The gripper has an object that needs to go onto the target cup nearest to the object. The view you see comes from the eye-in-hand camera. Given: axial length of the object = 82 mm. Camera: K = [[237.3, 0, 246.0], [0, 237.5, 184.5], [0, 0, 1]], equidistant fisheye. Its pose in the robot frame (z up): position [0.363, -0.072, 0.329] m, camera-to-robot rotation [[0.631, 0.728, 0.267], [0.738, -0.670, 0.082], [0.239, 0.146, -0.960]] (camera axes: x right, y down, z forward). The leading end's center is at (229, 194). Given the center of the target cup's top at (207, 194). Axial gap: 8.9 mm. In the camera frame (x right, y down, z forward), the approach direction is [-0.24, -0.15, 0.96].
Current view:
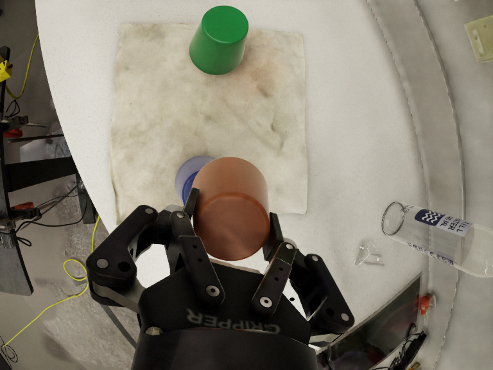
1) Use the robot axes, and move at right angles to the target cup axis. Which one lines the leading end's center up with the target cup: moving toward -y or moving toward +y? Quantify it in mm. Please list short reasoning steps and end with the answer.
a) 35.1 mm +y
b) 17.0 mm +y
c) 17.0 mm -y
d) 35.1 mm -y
Move to the right ≈ -21.6 mm, along [0.65, 0.76, 0.00]
Move toward the bottom of the picture ≈ 0.9 mm, along [0.76, -0.65, 0.00]
y: -21.6 × 0.76 + 0.9 × -0.65 = -17.0 mm
So: c
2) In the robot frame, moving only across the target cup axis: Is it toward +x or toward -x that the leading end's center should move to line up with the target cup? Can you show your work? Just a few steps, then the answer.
Move to the right ≈ -21.6 mm, along [0.65, 0.76, 0.00]
Move toward the bottom of the picture ≈ 0.9 mm, along [0.76, -0.65, 0.00]
x: -21.6 × 0.65 + 0.9 × 0.76 = -13.4 mm
So: -x
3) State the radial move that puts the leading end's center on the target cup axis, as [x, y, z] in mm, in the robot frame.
[-13.4, -17.0, 0.0]
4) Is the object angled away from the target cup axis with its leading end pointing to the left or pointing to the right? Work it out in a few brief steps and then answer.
Leading end at (229, 194)
50 mm back along its center line: (230, 213)
If it were straight, that would be at (240, 206)
The difference has a component of 9.3 px to the left
At about 1.21 px/mm, that's 9.3 / 1.21 = 7.7 mm
Its tail end leans asin(7.7 / 50) = 9° that way, so its leading end points to the right
So: Right
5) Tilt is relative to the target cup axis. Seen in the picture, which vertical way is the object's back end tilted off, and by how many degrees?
Down, 6°
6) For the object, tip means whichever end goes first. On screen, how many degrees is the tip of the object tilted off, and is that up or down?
6°, up
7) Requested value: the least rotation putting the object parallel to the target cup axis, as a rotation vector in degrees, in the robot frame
[-11, 1, 0]
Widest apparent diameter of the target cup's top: 50 px
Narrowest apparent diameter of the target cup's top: 48 px
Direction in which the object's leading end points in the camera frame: [-0.09, -0.26, 0.96]
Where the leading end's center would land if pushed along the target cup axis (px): (228, 193)
